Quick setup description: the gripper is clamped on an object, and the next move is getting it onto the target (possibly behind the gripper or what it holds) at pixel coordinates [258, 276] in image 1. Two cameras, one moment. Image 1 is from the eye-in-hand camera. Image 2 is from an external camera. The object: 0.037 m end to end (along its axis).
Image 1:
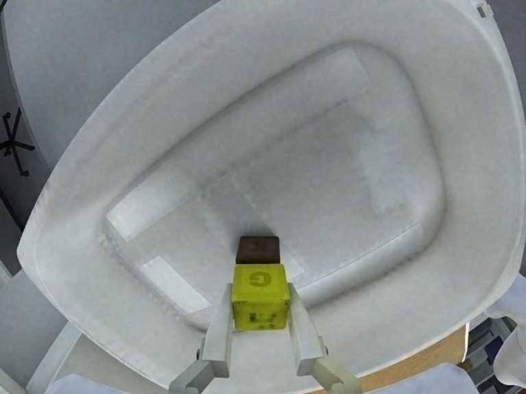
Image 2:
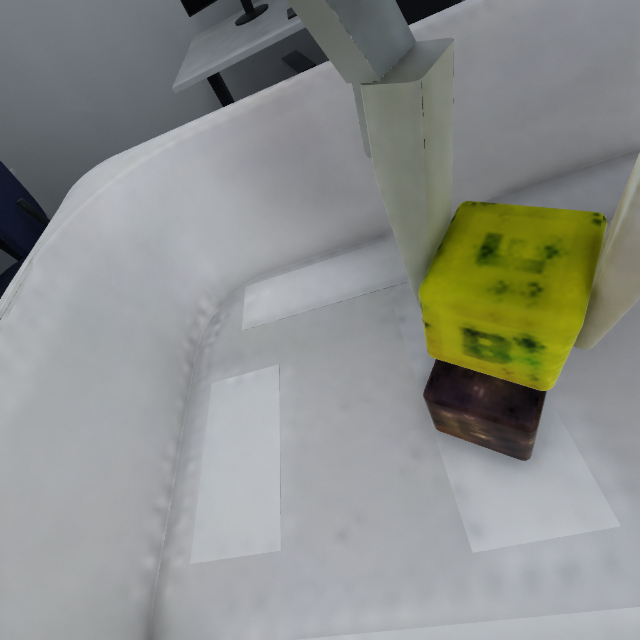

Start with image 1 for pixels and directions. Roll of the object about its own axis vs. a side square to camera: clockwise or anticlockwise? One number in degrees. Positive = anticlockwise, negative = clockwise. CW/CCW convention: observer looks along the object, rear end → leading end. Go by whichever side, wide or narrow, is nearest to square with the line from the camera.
-2
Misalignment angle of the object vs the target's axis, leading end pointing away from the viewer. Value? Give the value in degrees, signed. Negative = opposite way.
1
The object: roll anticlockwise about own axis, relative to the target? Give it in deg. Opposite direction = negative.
-1
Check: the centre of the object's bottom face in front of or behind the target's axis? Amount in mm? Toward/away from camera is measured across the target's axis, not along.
7.8 mm in front
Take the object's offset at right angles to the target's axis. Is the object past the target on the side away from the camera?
No
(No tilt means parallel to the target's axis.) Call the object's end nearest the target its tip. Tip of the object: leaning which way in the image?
Left
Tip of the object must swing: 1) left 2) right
2
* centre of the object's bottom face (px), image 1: [259, 280]
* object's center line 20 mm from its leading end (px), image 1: [259, 299]
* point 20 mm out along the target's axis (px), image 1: [256, 293]
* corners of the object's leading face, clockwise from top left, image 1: [234, 262], [283, 262], [280, 294], [237, 295]
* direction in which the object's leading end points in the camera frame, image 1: [-0.04, -0.39, 0.92]
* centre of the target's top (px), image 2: [488, 365]
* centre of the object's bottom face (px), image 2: [499, 328]
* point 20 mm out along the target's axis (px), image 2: [486, 334]
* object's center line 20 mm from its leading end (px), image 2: [505, 291]
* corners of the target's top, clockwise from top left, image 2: [452, 315], [557, 334], [534, 430], [421, 395]
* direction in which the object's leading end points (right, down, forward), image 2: [0.30, 0.55, 0.78]
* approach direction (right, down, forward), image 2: [0.36, 0.56, 0.75]
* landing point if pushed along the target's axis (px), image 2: [499, 348]
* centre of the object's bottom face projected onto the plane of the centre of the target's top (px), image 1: [259, 269]
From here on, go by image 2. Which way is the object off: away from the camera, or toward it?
away
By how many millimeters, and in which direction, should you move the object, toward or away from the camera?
7.0 mm toward the camera
